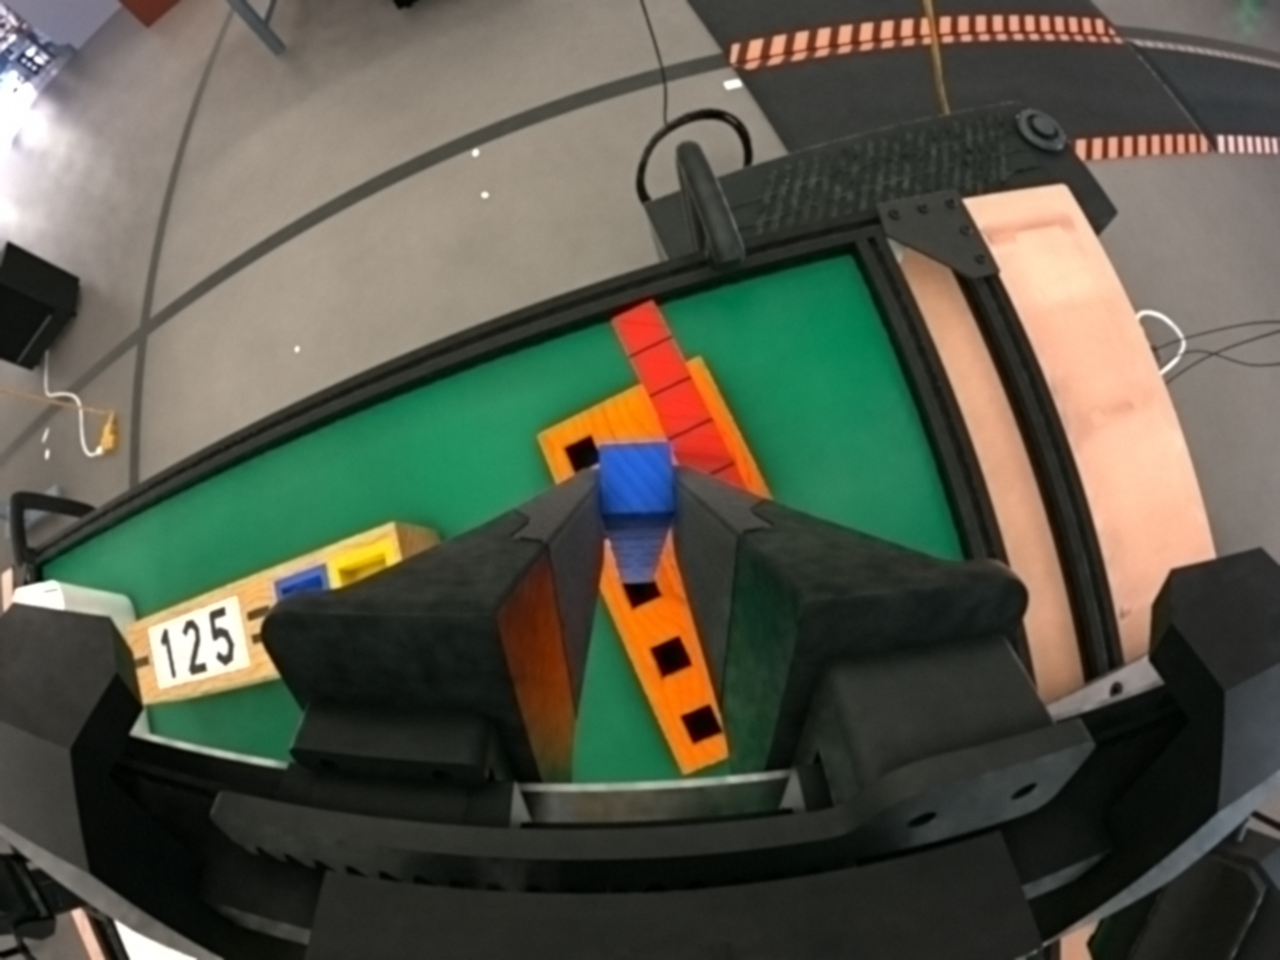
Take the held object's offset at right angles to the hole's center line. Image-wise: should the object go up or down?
Down
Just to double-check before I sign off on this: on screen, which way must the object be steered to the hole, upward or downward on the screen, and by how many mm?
Downward, 9.5 mm
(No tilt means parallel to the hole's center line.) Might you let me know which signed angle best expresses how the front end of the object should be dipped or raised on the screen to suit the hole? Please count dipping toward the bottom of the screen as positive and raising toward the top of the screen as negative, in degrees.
-5°
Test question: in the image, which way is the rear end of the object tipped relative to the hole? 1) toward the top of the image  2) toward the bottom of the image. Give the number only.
1
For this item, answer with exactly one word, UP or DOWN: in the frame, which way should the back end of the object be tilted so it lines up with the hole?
DOWN
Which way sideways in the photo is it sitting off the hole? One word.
right
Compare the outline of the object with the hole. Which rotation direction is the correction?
Counterclockwise
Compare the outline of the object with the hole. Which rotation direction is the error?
Clockwise
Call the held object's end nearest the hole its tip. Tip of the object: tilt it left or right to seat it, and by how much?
Right by 10°
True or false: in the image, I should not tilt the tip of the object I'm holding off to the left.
True
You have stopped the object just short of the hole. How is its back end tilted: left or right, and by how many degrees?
Right, 10°
